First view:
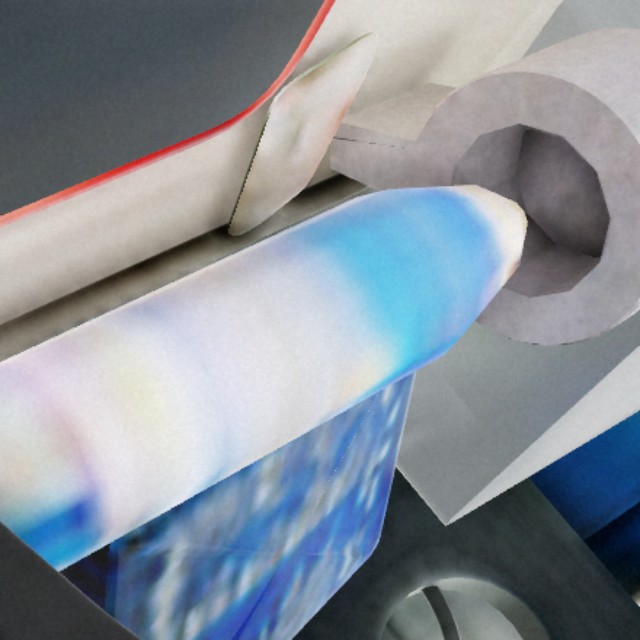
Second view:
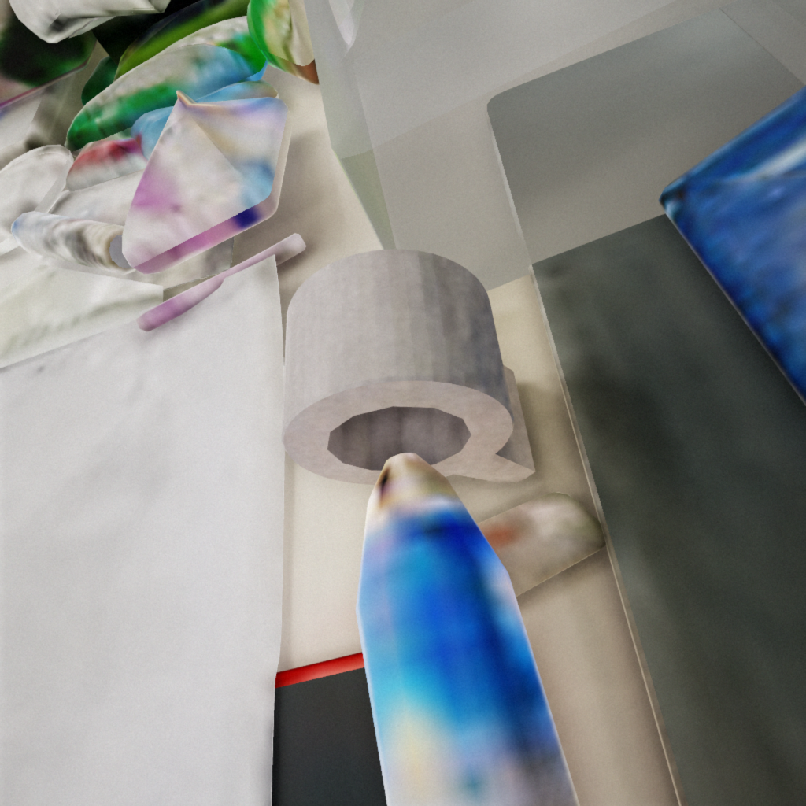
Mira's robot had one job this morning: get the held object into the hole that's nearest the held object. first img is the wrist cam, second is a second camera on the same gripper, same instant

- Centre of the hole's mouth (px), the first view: [524, 212]
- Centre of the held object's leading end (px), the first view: [509, 219]
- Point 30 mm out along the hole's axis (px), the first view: [399, 280]
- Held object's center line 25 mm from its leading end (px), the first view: [386, 282]
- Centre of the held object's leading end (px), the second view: [401, 460]
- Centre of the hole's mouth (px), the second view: [399, 442]
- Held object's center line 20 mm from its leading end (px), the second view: [428, 576]
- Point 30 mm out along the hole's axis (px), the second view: [413, 623]
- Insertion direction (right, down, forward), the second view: [-0.08, -0.86, 0.50]
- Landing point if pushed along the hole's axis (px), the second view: [400, 442]
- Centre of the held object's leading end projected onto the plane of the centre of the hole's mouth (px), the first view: [523, 212]

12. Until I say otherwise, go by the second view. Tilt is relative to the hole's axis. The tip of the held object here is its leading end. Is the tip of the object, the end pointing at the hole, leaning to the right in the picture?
No
